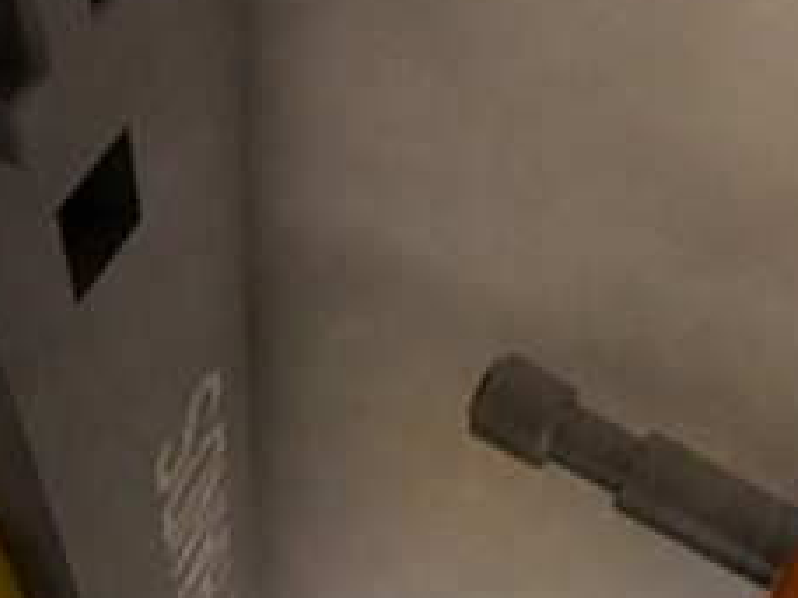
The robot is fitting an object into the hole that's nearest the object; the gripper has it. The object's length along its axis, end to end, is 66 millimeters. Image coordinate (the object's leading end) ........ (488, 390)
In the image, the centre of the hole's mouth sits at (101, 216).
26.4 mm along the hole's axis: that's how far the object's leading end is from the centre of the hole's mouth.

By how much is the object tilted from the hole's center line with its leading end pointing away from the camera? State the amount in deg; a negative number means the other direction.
10
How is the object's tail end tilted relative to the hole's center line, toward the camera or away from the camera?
toward
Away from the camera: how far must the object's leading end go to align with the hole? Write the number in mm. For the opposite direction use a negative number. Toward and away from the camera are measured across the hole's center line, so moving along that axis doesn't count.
-6.9
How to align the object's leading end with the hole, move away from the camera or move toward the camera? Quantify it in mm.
toward, 6.9 mm
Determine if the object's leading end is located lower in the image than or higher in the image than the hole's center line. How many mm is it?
lower, 1.0 mm
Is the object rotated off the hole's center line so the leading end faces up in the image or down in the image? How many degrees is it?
up, 6°
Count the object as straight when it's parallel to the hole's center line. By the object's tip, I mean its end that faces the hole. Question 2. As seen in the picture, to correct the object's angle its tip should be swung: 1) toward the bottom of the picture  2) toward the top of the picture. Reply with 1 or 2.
1
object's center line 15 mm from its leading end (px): (650, 477)
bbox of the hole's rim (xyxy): [55, 121, 141, 307]
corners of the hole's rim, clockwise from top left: (127, 121), (141, 218), (76, 307), (55, 213)
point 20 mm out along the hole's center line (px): (401, 341)
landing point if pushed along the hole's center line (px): (133, 243)
